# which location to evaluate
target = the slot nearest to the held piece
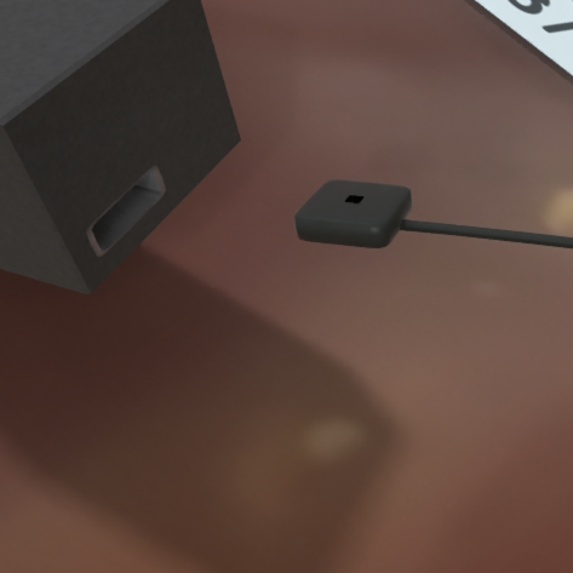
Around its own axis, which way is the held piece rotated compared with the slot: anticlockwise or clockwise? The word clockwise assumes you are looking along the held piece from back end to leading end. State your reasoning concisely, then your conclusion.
Across its leading end, its midline runs from (308, 194) to (311, 220)
Matched to the slot, that would run from (306, 196) to (312, 218)
So it's rolled about 15° clockwise
=> Clockwise
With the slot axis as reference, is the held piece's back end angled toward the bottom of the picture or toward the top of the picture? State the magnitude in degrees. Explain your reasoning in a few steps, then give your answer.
Leading end at (309, 207)
20 mm back along its center line: (477, 226)
If it were straight, that would be at (470, 249)
The difference has a component of 24.1 px toward the top of the picture
At about 8.91 px/mm, that's 24.1 / 8.91 = 2.7 mm
Its back end leans asin(2.7 / 20) = 8° that way, so its leading end points toward the bottom of the picture
=> 8° up
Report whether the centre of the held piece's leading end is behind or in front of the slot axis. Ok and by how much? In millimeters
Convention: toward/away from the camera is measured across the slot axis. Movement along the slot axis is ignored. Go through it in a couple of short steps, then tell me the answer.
Leading end at (309, 207), slot at (128, 210)
Gap along the axis ≈ 28.4 mm
Pushed straight in, it lands at (100, 152)
Its miss has a component of 42.9 px toward the viewer
Scale that way ≈ 5.64 px/mm
Offset = 42.9 / 5.64 = 7.6 mm
=> 7.6 mm in front
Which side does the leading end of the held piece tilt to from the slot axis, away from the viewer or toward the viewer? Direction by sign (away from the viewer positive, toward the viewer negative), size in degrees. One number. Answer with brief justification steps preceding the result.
If it were straight, the held piece would be seen about 62° from end-on
It's seen about 65° from end-on
Its back end leans 65 - 62 = 3° away from the viewer, so its leading end points toward the viewer
=> -3
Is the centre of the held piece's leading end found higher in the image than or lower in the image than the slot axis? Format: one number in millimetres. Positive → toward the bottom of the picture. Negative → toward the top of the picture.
-6.0
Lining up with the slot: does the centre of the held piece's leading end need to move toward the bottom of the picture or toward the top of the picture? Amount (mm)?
6.0 mm down
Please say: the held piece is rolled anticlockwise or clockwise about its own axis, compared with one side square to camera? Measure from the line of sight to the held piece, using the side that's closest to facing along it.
Anticlockwise
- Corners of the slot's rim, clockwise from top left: (89, 227), (152, 168), (162, 194), (102, 253)
